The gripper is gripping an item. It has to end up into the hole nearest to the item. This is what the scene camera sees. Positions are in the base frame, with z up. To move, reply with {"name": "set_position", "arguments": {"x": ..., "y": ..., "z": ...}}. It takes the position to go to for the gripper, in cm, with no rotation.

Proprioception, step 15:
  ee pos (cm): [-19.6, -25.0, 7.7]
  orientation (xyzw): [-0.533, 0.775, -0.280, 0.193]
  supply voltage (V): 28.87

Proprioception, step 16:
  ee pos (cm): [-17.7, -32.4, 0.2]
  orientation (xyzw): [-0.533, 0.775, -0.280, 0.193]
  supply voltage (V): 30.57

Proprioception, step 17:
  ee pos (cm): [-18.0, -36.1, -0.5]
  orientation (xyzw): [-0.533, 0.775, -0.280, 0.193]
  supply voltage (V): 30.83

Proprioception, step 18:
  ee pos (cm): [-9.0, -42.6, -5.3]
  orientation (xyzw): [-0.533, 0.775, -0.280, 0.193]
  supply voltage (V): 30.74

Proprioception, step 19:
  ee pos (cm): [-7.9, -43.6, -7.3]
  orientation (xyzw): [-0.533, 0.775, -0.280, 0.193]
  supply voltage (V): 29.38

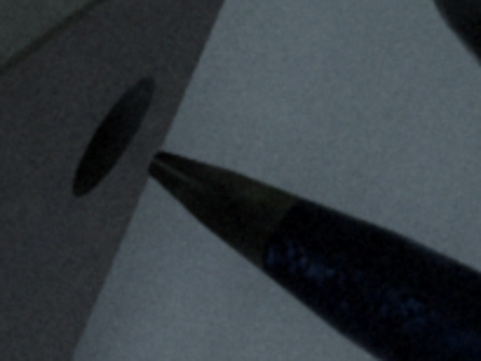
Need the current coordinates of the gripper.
[-7.9, -43.6, -7.3]
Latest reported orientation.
[-0.533, 0.775, -0.280, 0.193]
